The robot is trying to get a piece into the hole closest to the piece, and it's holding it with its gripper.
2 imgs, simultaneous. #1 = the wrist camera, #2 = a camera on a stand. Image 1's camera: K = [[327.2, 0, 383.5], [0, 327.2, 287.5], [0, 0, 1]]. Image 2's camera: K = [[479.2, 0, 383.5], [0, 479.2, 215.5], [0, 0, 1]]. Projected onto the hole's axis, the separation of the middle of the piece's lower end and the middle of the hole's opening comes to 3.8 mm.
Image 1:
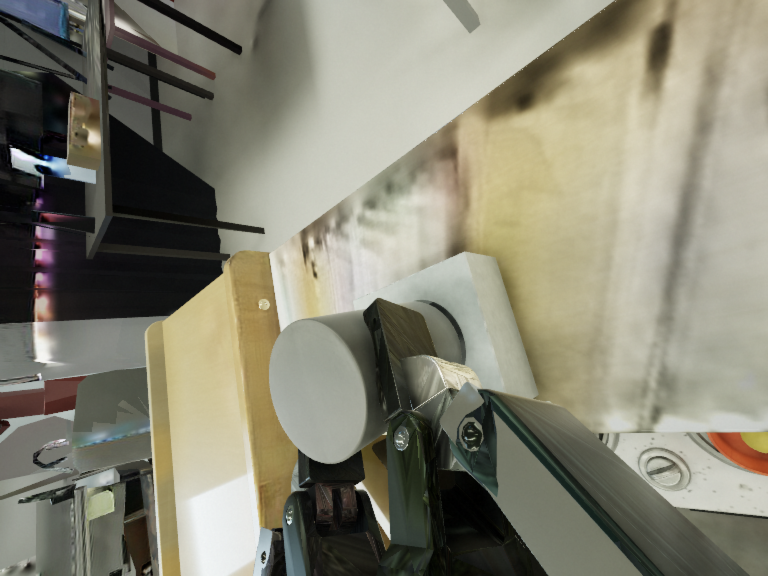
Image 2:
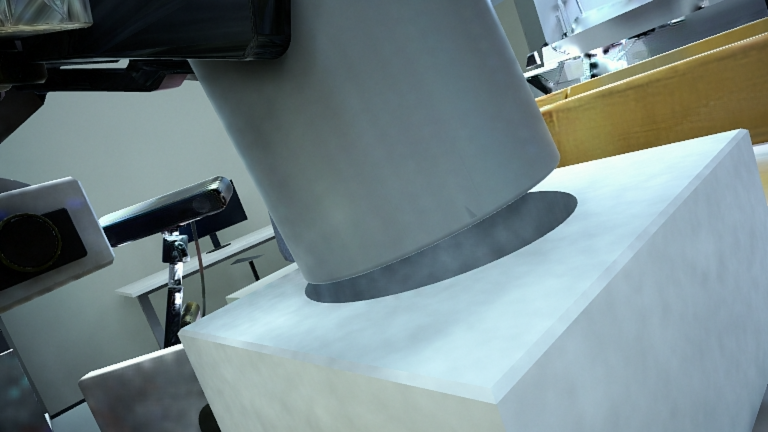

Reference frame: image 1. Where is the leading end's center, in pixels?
(416, 348)

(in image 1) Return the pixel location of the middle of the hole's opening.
(422, 347)

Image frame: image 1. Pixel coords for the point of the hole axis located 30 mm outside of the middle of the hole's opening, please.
(377, 357)

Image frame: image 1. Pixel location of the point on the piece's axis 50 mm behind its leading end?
(338, 380)

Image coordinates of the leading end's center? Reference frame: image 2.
(428, 216)

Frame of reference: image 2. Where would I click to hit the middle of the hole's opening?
(434, 239)

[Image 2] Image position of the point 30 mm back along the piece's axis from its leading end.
(341, 41)

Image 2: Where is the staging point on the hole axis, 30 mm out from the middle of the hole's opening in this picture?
(369, 55)

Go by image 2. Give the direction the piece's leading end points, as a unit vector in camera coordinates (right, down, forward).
[0.45, 0.89, 0.11]

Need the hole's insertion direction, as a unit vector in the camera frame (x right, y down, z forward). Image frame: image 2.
[0.34, 0.93, 0.14]

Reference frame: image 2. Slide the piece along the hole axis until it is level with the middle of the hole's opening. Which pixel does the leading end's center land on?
(436, 238)

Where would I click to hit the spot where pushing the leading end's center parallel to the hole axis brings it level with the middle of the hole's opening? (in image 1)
(421, 347)

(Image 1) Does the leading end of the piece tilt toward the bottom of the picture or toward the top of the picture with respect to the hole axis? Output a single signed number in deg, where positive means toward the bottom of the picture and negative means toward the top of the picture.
-5.1

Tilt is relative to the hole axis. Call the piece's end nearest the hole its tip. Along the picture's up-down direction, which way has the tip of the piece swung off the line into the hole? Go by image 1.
Upward

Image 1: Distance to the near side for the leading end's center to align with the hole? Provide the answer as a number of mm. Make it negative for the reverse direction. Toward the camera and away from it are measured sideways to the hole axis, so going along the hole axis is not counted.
+0.4

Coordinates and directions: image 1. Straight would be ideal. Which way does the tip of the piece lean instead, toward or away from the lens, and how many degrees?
Away from the lens, 4.2°

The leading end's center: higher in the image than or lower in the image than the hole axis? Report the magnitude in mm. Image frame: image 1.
0.0 mm

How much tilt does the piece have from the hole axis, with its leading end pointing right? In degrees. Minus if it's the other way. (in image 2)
+6.5

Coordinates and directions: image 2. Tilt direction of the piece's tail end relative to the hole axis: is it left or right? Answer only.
left
